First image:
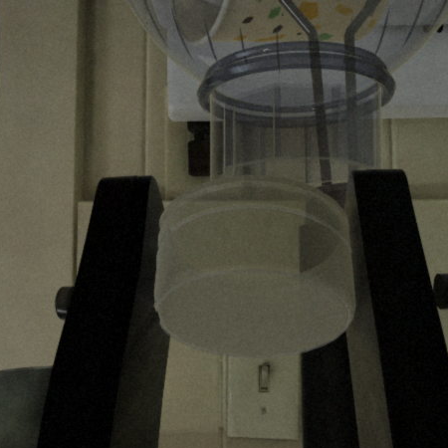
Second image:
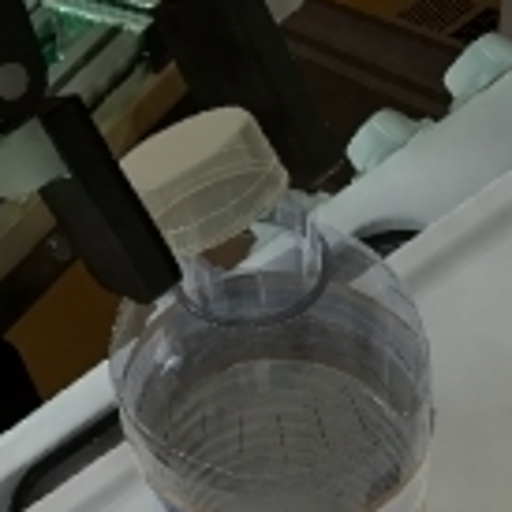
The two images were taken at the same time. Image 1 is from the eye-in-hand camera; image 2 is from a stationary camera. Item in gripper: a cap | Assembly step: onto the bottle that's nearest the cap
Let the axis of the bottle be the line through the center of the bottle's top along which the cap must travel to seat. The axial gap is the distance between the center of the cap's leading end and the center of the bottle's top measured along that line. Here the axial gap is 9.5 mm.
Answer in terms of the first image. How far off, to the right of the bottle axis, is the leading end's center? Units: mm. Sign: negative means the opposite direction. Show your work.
Leading end at (253, 238), bottle at (294, 172)
Gap along the axis ≈ 9.5 mm
Pushed straight on, it lands at (253, 173)
Its miss has a component of 41.5 px to the left
Scale that way ≈ 6.88 px/mm
Offset = 41.5 / 6.88 = 6.0 mm
Answer: -6.0
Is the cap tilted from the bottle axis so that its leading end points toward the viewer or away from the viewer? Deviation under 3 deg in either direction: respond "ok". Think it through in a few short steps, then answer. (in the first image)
If it were straight, the cap would be seen about 86° from end-on
It's seen about 55° from end-on
Its rear end leans 86 - 55 = 31° toward the viewer, so its leading end points away from the viewer
Answer: away
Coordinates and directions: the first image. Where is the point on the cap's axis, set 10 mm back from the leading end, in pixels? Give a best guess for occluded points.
(253, 299)
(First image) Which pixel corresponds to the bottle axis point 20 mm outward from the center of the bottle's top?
(296, 310)
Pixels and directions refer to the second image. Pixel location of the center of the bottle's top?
(241, 227)
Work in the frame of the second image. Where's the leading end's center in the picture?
(208, 212)
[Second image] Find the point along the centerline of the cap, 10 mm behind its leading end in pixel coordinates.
(181, 164)
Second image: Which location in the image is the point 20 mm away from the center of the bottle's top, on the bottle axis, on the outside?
(230, 151)
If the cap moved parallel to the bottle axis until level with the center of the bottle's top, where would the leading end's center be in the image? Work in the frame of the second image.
(214, 246)
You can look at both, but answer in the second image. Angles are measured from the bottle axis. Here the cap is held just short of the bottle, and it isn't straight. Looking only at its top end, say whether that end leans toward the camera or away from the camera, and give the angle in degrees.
Away from the camera, 26°
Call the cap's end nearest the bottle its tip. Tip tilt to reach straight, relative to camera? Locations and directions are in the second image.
26° away from the camera.
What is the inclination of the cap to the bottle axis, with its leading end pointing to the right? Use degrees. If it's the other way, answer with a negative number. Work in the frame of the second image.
17
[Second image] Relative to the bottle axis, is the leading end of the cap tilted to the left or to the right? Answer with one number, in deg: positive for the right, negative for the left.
17
